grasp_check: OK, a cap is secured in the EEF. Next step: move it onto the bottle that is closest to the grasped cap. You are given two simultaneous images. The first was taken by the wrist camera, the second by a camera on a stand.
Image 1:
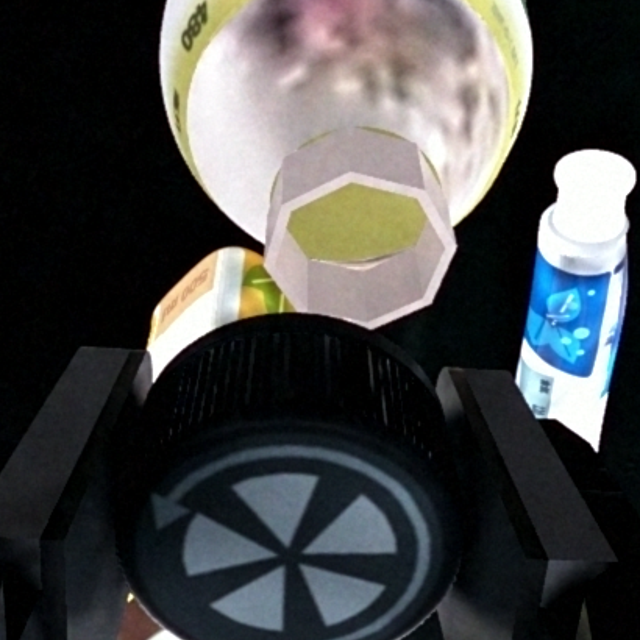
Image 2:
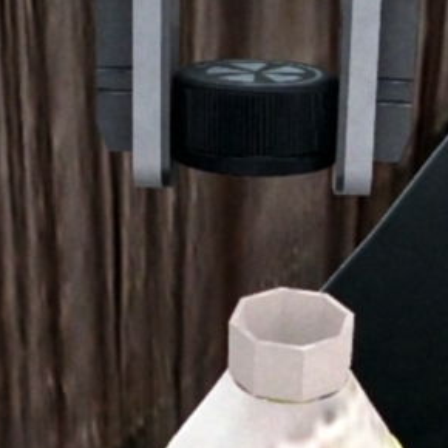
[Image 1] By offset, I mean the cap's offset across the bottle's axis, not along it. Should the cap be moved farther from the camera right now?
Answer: Yes

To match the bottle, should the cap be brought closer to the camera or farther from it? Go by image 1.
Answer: Farther

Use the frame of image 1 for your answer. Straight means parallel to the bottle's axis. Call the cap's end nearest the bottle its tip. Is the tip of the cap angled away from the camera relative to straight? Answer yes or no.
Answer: yes

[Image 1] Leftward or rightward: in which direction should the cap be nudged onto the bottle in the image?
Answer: Rightward

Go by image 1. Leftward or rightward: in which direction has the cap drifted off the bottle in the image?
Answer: Leftward
